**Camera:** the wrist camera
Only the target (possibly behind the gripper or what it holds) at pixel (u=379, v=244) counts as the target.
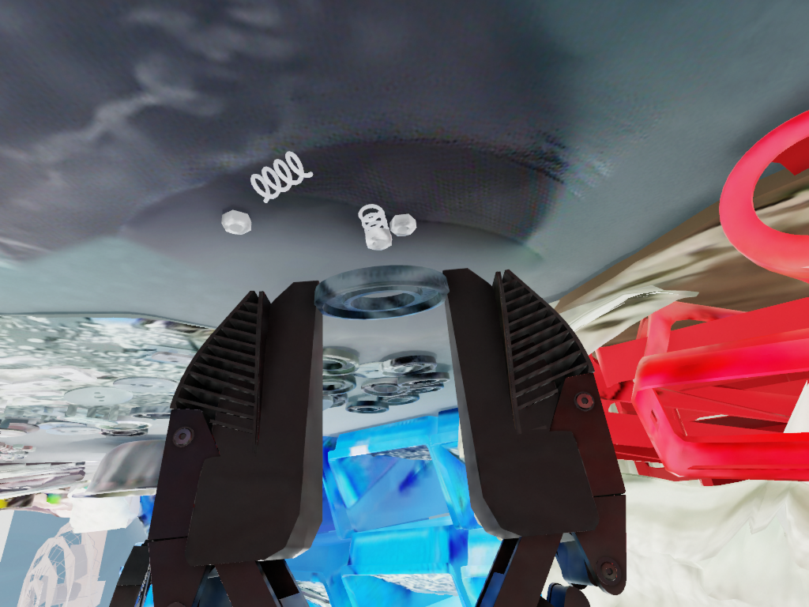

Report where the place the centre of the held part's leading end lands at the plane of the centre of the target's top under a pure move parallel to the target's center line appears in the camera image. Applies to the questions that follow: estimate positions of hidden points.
[378, 247]

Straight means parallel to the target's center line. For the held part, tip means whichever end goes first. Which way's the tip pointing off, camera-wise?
Toward the camera.

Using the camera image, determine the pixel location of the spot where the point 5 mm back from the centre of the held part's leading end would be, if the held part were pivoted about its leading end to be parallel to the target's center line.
[382, 301]

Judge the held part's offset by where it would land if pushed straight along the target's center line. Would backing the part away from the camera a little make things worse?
Yes

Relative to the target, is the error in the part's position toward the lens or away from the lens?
Away from the lens

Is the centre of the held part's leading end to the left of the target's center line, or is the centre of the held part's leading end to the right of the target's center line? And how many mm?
1 mm left

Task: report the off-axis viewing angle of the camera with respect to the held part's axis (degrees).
73

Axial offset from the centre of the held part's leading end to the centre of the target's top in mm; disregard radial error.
17 mm

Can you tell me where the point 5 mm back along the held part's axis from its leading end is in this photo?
[382, 301]
